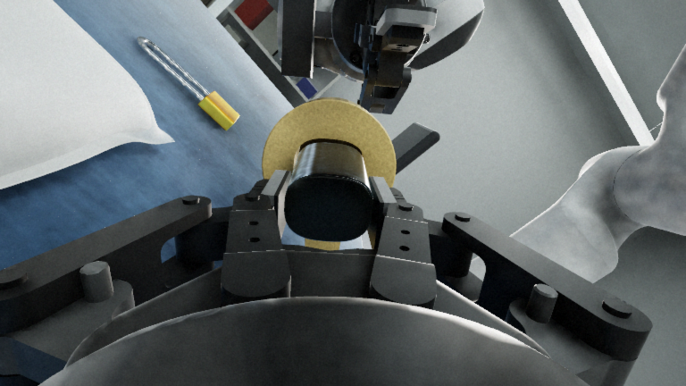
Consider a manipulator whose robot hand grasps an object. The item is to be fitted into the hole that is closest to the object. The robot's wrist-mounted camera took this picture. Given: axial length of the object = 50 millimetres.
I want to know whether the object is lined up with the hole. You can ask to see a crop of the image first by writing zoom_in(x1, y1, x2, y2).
zoom_in(260, 110, 390, 240)
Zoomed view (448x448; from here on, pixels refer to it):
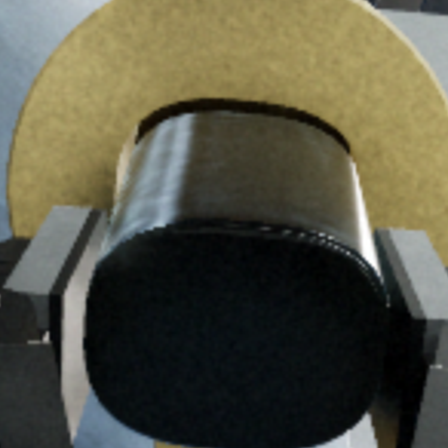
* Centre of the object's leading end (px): (240, 208)
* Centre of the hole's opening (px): (238, 203)
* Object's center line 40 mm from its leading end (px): (237, 312)
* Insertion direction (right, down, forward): [-0.02, -0.31, 0.95]
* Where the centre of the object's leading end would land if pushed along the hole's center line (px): (241, 205)
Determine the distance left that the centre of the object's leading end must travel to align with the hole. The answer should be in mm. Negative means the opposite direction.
0.5
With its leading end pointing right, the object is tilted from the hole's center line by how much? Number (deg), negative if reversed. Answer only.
-0.5
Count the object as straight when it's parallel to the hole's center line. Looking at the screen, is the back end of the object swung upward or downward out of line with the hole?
downward
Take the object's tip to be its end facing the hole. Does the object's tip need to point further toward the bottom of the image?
Yes
